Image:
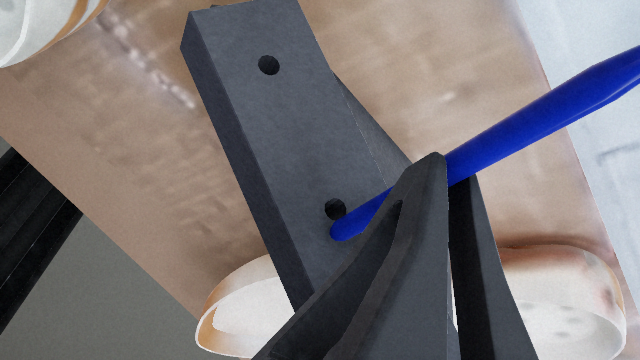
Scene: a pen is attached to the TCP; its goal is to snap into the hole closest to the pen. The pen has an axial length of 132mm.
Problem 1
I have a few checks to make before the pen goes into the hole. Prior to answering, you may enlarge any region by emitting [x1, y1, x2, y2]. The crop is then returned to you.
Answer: [300, 140, 440, 280]
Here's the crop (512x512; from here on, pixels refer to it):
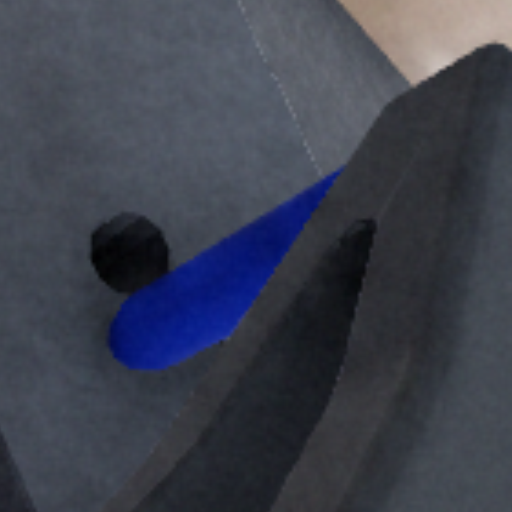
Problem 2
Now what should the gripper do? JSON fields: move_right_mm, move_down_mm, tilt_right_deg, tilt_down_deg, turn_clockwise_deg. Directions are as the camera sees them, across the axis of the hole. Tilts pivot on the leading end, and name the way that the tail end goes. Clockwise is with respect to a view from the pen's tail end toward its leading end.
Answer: {"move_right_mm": 0.1, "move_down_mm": -9.2, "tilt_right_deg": -4, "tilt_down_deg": 1, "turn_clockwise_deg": 0}
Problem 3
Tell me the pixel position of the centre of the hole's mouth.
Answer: [130, 253]
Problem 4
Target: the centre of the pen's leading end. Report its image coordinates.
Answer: [134, 340]
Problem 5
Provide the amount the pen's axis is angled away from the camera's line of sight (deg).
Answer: 30.9
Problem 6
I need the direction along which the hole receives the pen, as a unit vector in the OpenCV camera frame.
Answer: [-0.36, 0.32, 0.88]
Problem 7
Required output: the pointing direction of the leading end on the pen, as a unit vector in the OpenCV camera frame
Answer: [-0.42, 0.33, 0.84]
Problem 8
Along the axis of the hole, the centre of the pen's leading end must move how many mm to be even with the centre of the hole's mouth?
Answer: 1.0 mm
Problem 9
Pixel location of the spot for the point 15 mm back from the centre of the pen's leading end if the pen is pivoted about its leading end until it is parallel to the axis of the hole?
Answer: [197, 302]
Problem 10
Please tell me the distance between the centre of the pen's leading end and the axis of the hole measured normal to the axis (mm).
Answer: 9.2
